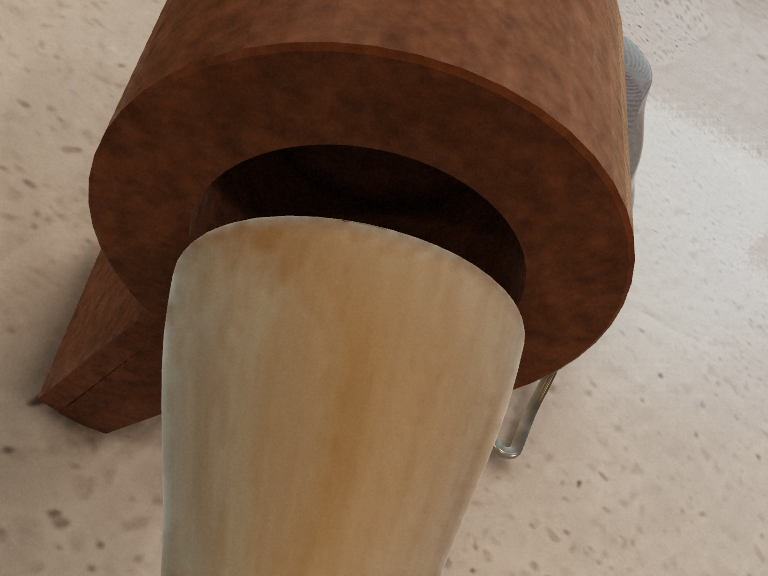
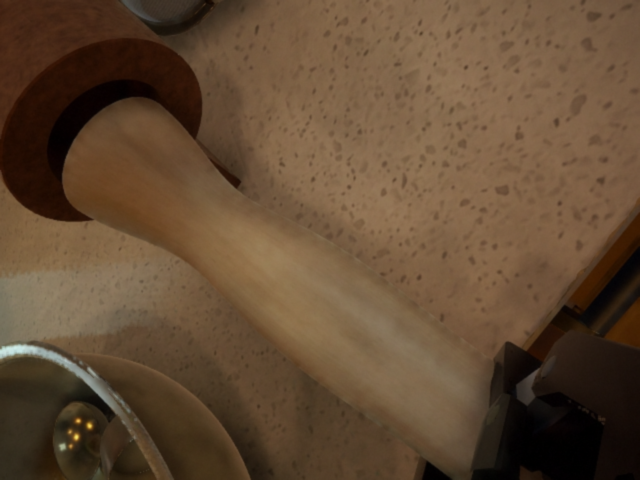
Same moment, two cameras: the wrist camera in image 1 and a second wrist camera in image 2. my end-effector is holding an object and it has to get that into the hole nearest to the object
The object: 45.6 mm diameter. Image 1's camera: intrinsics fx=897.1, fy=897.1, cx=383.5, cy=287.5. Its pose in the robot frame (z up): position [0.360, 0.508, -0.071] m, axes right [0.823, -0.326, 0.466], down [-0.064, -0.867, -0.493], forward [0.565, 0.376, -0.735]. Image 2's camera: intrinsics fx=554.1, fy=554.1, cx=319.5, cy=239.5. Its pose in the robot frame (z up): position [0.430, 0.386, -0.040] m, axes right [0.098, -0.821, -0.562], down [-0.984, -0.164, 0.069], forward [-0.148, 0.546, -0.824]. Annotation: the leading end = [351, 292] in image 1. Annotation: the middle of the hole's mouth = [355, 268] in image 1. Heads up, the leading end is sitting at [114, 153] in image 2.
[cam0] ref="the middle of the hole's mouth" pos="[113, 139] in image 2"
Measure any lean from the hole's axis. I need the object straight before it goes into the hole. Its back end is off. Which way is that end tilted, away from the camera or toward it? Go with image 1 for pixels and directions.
Away from the camera.

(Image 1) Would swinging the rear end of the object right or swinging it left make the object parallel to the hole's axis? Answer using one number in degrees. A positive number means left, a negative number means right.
0

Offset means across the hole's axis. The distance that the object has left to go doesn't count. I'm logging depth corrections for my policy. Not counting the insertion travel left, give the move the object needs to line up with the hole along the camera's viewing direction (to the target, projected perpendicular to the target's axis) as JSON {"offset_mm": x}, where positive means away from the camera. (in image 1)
{"offset_mm": 3.7}

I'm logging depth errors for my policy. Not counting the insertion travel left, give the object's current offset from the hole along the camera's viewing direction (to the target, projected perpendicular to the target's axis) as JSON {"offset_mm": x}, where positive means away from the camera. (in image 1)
{"offset_mm": -3.7}
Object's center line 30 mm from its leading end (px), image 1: [306, 519]
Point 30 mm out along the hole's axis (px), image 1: [319, 461]
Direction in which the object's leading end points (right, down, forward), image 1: [0.16, -0.89, 0.43]
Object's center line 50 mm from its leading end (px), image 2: [222, 233]
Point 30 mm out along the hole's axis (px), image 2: [160, 190]
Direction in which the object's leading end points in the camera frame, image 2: [-0.79, -0.56, 0.25]
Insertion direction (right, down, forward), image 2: [-0.66, -0.63, 0.40]
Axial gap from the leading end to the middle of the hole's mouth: 7.1 mm
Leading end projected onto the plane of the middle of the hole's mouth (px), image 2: [103, 141]
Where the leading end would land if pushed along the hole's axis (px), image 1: [359, 252]

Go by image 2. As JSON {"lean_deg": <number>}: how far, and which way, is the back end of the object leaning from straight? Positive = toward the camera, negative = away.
{"lean_deg": -7}

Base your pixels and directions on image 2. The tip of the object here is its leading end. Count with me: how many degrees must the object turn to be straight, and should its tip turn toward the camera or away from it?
7 degrees, away from the camera.

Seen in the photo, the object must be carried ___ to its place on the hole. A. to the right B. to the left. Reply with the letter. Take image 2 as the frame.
A

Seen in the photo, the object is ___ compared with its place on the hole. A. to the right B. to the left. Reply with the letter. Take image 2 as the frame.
B
